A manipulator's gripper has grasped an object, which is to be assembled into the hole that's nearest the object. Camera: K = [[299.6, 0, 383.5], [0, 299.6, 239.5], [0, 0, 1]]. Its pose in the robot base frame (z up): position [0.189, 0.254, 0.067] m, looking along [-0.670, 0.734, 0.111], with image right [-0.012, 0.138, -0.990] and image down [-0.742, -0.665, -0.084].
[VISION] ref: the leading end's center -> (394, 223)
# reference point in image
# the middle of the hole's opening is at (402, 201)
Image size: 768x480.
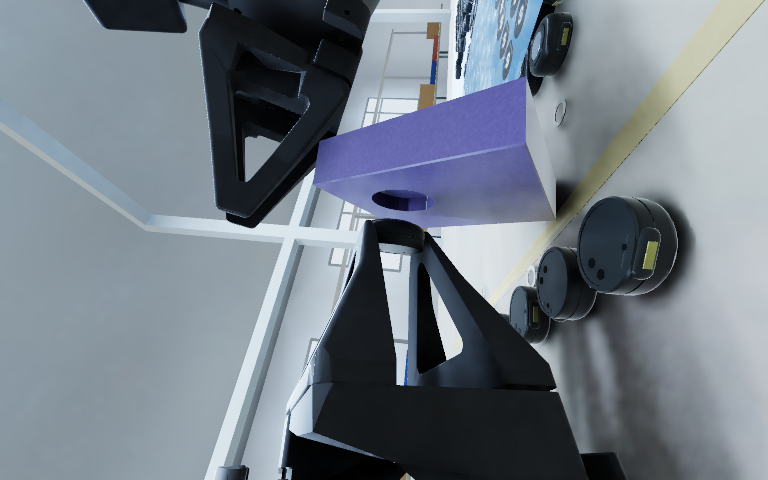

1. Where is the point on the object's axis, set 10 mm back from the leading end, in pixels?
(392, 243)
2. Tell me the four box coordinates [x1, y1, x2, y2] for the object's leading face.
[368, 215, 421, 230]
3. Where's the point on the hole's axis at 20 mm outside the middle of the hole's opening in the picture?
(399, 240)
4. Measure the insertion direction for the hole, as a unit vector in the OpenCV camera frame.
[0.10, -0.97, 0.20]
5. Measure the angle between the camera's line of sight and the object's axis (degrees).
76 deg
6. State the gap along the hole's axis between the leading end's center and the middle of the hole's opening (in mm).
12.4 mm
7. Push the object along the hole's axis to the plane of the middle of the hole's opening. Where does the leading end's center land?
(397, 198)
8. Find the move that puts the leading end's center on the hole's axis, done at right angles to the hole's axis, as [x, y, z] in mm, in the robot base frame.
[-2.7, 2.0, -2.7]
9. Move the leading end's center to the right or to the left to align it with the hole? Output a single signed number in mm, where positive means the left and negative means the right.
-2.9
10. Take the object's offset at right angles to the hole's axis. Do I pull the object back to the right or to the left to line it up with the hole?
right
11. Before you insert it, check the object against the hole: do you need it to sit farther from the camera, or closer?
Farther
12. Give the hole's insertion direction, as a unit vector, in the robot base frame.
[0.59, 0.81, 0.00]
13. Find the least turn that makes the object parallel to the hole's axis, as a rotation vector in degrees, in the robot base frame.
[1, 0, 1]
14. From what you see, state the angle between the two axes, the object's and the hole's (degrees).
1 deg
